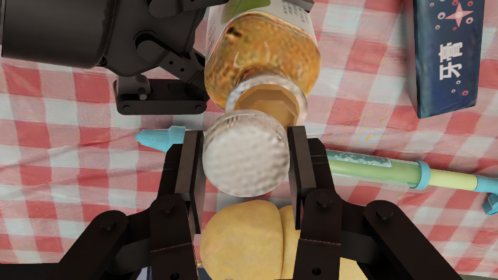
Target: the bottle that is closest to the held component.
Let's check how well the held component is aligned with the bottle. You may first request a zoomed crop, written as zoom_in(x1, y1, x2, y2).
zoom_in(120, 0, 340, 220)
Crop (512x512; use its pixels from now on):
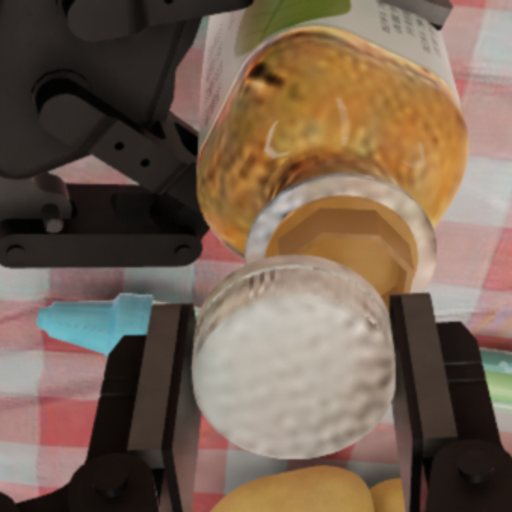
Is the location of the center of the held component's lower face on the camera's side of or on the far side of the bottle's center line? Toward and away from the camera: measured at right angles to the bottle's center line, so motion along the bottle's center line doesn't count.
Camera's side
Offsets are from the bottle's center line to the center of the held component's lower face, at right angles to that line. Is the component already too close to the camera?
Yes
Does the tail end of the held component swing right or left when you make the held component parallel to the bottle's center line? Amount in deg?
Right, 1°
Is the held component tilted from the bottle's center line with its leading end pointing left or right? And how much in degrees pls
Right, 1°
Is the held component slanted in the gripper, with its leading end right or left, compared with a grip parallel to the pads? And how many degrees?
0°
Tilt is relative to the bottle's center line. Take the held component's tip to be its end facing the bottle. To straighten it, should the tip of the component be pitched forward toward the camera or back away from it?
The tip should be pitched forward toward the camera.
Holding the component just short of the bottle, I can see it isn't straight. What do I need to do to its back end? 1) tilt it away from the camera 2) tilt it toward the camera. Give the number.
1
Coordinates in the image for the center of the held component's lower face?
[293, 339]
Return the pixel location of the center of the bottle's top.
[344, 290]
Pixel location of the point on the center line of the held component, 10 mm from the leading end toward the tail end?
[294, 372]
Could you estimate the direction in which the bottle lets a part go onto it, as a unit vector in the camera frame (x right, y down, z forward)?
[-0.03, -0.63, 0.78]
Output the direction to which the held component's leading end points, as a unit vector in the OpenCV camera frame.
[-0.01, -0.56, 0.83]
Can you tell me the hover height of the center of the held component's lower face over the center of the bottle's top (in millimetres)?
31 mm
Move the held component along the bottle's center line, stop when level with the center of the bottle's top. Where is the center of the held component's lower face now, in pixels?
[289, 243]
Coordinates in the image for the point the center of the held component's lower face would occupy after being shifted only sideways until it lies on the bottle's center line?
[355, 387]
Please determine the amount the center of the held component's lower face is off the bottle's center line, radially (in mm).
17 mm
